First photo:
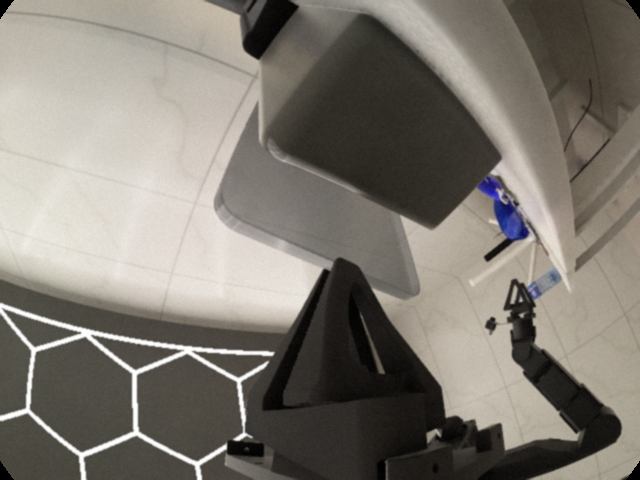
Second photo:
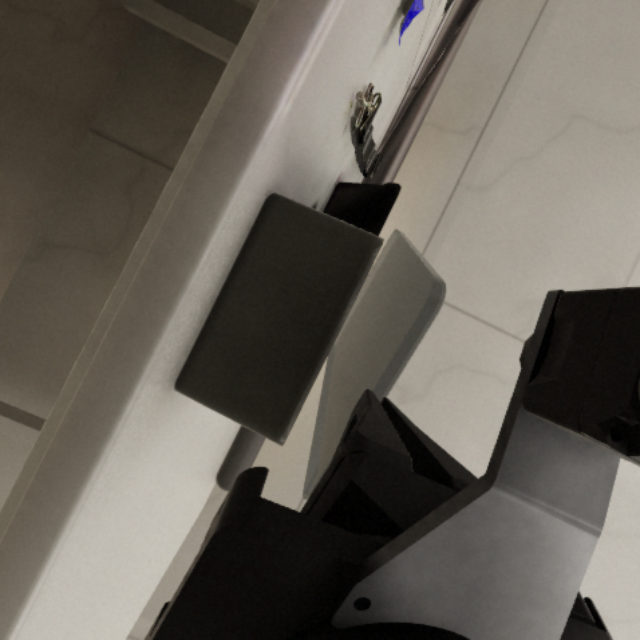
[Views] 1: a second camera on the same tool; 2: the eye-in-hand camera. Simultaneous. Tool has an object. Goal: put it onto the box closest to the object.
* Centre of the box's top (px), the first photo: x=334, y=122
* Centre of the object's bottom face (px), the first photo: x=333, y=158
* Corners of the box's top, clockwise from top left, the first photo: x=258, y=57, x=359, y=113, x=439, y=235, x=258, y=152
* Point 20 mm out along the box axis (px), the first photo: x=320, y=140
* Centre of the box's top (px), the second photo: x=341, y=311
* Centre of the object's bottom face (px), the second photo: x=362, y=322
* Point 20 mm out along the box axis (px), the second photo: x=362, y=321
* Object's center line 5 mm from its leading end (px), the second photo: x=368, y=325
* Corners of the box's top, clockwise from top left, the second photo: x=372, y=239, x=386, y=237, x=278, y=456, x=318, y=348
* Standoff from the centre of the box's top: 17.9 mm
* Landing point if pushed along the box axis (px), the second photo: x=342, y=313
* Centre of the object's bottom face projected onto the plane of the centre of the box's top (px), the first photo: x=347, y=141
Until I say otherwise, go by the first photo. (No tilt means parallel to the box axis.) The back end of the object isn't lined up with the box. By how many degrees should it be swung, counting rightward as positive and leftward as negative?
+4.1°
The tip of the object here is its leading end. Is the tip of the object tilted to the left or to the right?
The tip is tilted to the right.
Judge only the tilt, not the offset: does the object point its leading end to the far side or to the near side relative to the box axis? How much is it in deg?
Near side, 3.0 deg
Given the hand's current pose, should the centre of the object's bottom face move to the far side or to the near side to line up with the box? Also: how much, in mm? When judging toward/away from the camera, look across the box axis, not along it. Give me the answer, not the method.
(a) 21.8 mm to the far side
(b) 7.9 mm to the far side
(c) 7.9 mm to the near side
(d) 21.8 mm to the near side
a
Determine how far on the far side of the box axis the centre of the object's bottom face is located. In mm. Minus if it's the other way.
-21.8
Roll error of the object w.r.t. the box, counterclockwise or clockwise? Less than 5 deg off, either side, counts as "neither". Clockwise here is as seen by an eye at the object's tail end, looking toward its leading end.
Counterclockwise
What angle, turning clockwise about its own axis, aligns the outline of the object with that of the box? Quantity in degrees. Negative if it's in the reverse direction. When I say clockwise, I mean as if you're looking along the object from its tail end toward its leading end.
+8.5
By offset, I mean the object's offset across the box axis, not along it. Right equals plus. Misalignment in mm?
17.6 mm
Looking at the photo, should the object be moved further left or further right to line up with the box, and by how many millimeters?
Further left, 17.6 mm
